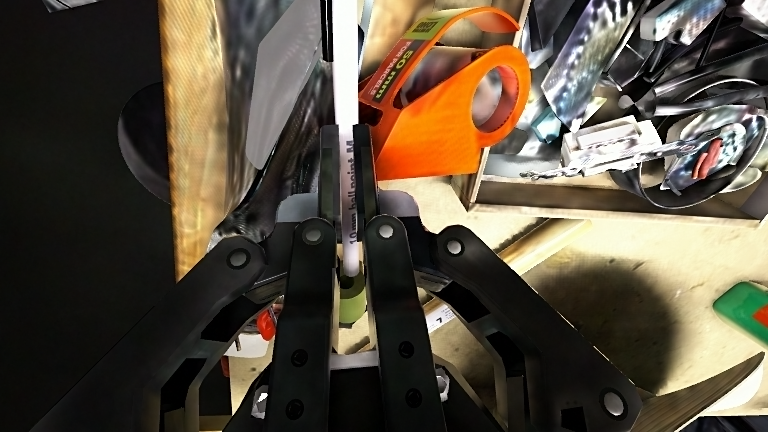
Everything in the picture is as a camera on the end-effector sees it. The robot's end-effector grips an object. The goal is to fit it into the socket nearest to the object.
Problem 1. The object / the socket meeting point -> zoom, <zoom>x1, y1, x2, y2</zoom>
<zoom>310, 230, 410, 330</zoom>
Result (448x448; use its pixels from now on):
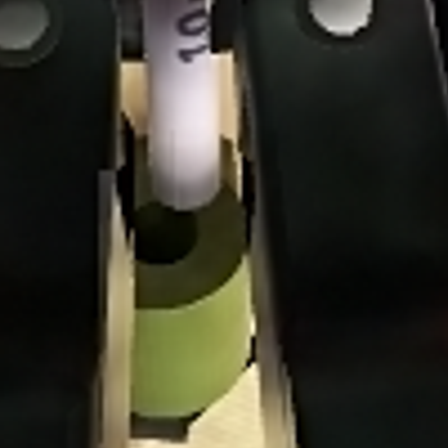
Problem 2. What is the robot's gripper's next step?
Tilt the object's tail end 4 degrees closer to the camera, pivoting on its leading end. Move the object 3 mm left and 4 mm farther from the camera. Then guide it straight in.
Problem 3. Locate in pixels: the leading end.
(186, 184)
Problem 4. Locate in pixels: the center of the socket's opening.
(161, 232)
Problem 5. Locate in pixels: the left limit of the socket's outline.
(121, 235)
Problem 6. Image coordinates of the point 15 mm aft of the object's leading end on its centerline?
(183, 96)
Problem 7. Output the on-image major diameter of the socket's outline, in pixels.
78
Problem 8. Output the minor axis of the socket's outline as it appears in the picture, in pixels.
64
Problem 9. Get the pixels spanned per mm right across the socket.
7.9
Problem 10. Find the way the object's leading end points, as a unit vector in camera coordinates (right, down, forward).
[-0.05, 0.78, 0.63]
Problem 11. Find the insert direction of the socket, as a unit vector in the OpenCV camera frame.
[-0.04, 0.73, 0.68]
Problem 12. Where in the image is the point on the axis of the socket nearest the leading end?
(155, 163)
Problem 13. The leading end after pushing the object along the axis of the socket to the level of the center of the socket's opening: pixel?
(189, 253)
